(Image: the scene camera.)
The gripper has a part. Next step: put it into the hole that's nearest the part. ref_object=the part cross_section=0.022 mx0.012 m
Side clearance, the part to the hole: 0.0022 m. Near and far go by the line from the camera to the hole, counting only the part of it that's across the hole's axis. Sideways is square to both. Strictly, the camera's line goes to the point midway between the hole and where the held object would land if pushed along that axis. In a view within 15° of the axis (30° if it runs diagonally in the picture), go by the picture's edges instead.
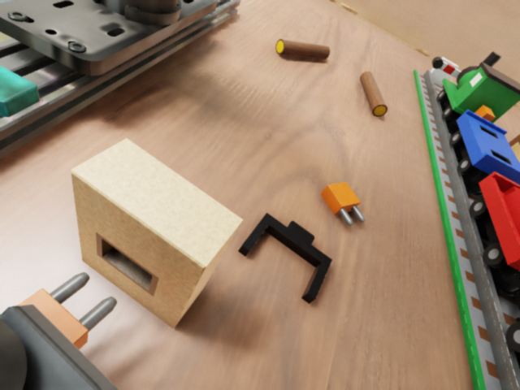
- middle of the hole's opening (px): (126, 265)
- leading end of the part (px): (100, 287)
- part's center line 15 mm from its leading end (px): (63, 317)
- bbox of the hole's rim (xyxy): [101, 238, 152, 291]
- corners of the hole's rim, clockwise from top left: (101, 238), (152, 275), (148, 291), (102, 256)
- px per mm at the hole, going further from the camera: 0.9
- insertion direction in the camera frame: [0.45, -0.56, 0.70]
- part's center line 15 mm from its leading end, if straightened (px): (65, 320)
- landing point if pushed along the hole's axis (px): (128, 261)
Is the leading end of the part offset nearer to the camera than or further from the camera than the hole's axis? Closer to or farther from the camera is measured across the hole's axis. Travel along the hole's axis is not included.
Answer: nearer
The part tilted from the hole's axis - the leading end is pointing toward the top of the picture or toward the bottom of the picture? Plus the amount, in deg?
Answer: down, 5.0°
